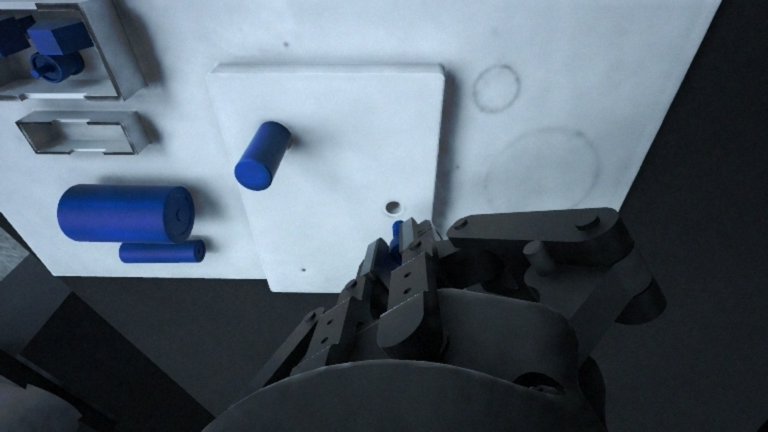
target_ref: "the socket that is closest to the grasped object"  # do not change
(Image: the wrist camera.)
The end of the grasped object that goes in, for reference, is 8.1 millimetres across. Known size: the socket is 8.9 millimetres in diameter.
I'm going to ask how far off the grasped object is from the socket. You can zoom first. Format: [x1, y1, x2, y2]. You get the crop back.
[360, 180, 460, 280]
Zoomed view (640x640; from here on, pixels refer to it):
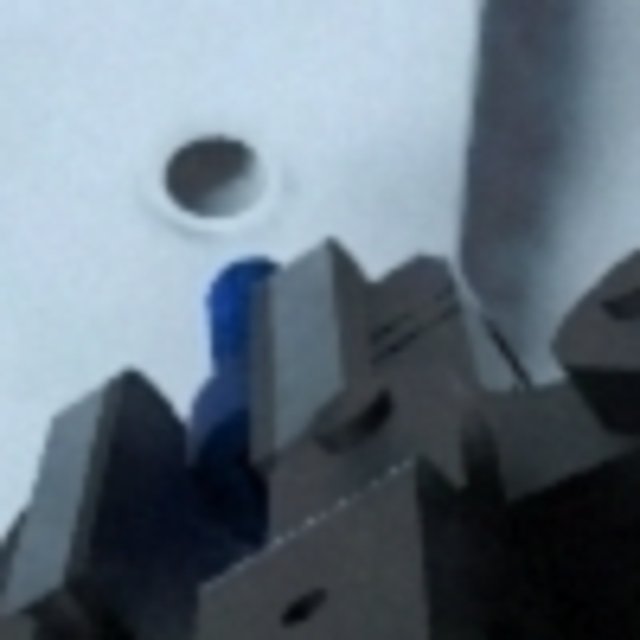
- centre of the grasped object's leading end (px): (256, 301)
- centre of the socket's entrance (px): (216, 179)
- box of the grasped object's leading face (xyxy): [206, 257, 305, 345]
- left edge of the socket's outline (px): (164, 179)
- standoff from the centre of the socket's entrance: 16.4 mm
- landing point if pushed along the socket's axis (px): (255, 178)
